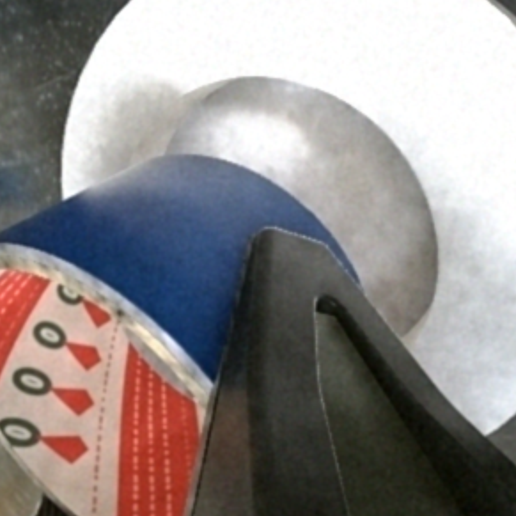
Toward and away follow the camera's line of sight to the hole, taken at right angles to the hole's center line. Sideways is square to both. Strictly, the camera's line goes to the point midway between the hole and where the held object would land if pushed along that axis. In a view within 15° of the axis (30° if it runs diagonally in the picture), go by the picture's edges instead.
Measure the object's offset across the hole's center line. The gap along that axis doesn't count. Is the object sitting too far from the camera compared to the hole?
Yes
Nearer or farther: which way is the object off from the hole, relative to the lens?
Farther
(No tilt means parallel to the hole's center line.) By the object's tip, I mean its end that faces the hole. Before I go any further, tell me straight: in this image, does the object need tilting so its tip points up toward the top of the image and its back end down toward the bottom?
No
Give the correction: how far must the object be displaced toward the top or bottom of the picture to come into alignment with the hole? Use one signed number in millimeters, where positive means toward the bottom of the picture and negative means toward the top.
-3.7 mm
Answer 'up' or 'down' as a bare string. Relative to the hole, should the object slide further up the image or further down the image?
up
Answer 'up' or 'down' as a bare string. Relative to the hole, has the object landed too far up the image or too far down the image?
down
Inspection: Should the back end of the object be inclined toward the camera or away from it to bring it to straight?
The back end should be inclined 4.1° toward the camera.
